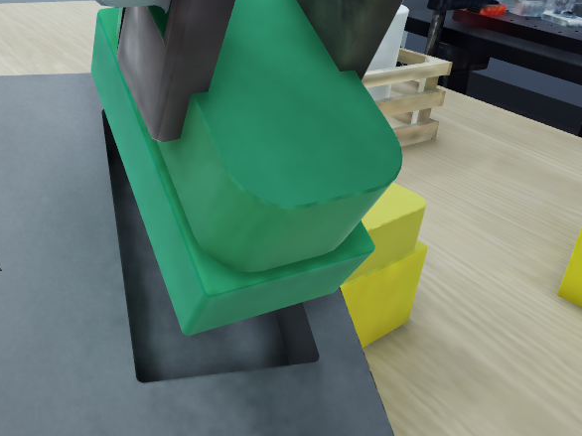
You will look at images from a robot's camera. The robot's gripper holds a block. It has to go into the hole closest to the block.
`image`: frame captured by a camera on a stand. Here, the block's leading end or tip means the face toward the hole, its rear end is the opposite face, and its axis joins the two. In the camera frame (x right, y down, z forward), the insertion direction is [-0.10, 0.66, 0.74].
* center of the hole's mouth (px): (196, 218)
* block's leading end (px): (202, 169)
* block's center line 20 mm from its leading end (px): (225, 110)
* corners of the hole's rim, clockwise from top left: (101, 108), (238, 102), (321, 361), (137, 383)
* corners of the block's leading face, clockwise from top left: (89, 67), (215, 49), (337, 292), (183, 337)
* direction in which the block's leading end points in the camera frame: [-0.15, 0.60, 0.79]
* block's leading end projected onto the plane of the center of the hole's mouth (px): (193, 204)
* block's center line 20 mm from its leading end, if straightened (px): (219, 103)
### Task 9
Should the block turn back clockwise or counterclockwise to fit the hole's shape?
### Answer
clockwise
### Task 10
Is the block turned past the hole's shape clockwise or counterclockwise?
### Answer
counterclockwise
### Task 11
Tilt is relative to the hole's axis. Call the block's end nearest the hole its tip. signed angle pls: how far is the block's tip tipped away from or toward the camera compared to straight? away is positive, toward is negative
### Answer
+4°
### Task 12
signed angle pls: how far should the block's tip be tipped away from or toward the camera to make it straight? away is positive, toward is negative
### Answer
-4°
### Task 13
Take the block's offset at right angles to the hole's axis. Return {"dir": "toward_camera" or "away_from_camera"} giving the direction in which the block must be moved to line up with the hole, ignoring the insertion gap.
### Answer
{"dir": "toward_camera"}
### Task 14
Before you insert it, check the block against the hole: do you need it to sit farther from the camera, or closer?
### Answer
Closer
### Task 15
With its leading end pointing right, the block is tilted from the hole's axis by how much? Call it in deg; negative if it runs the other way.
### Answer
-4
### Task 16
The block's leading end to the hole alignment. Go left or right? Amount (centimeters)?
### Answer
0.2 cm right
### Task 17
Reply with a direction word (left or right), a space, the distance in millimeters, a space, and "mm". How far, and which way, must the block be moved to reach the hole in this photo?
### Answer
right 2 mm
